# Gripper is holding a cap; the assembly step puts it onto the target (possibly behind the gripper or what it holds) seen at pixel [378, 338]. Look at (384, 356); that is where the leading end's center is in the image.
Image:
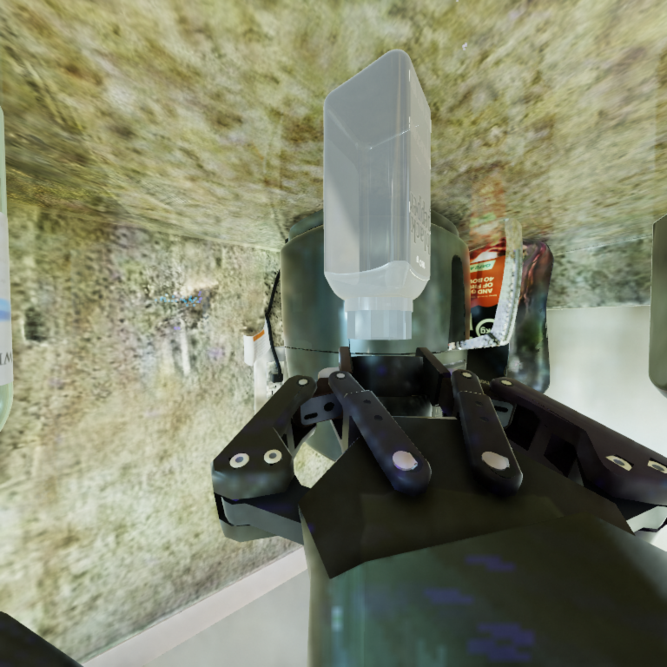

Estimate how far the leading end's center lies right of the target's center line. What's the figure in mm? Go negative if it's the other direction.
4
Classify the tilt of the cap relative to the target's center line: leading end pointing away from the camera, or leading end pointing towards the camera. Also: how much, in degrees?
Away, 10°
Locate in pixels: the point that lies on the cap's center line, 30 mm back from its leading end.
(385, 404)
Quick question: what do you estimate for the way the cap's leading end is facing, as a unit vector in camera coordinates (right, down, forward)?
[0.00, -0.99, 0.15]
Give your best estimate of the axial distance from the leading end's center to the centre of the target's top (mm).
12 mm
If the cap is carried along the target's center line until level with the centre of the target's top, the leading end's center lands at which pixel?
(384, 338)
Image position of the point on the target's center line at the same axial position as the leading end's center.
(378, 356)
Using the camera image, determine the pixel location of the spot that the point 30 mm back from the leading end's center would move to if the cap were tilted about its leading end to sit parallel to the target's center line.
(384, 402)
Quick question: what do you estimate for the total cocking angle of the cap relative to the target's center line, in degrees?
10°
